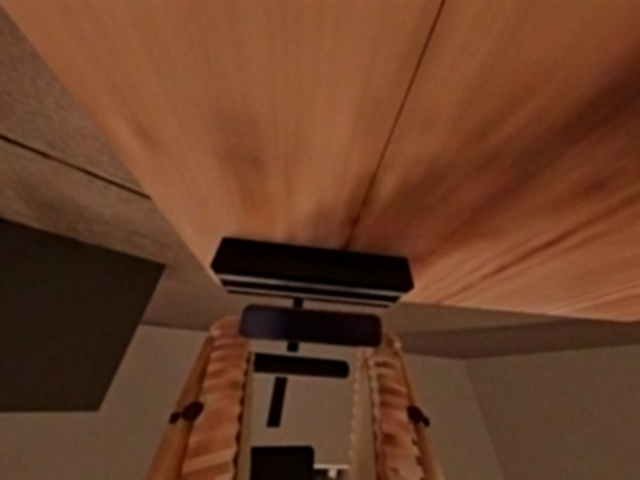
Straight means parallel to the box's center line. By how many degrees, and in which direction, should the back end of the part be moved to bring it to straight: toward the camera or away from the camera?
15.5°, toward the camera
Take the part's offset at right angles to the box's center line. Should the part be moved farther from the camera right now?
Yes
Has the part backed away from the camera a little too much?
No
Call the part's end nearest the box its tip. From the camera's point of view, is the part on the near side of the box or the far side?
The near side.
